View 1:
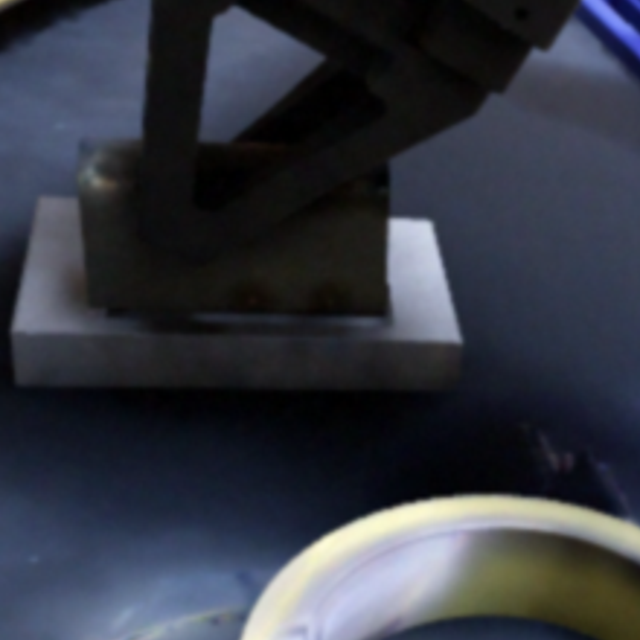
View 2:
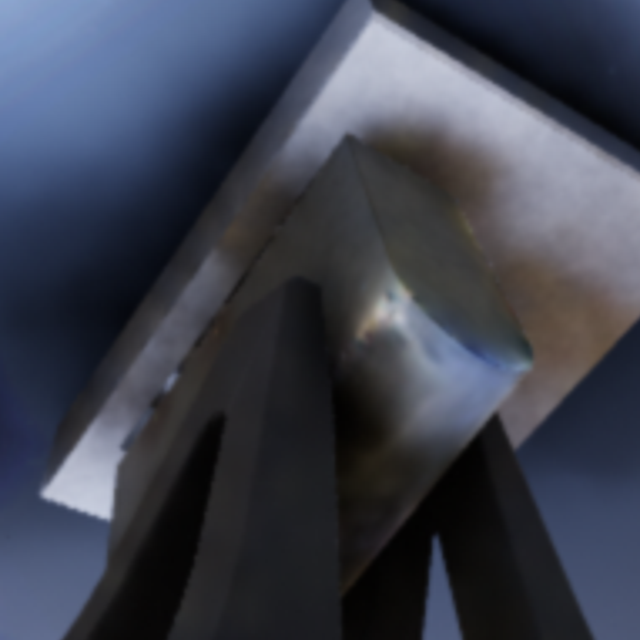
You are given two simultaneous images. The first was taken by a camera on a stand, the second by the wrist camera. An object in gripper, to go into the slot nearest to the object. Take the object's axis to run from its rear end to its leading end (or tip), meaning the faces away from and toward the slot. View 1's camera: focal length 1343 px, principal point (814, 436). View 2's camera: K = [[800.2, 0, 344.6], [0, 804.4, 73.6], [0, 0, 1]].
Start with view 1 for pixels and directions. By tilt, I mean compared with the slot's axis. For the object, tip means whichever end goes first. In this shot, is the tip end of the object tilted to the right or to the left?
It's tilted to the right.

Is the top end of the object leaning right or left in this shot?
Left.

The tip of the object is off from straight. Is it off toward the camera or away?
toward

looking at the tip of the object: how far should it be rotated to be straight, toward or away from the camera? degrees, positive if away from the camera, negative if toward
+4°

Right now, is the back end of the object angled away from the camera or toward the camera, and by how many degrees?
Away from the camera, 4 degrees

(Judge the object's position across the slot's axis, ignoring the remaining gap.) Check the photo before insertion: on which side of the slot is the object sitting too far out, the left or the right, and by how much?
The left, 2 mm

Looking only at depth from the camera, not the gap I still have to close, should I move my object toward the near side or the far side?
Toward the far side.

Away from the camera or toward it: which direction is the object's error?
Toward the camera.
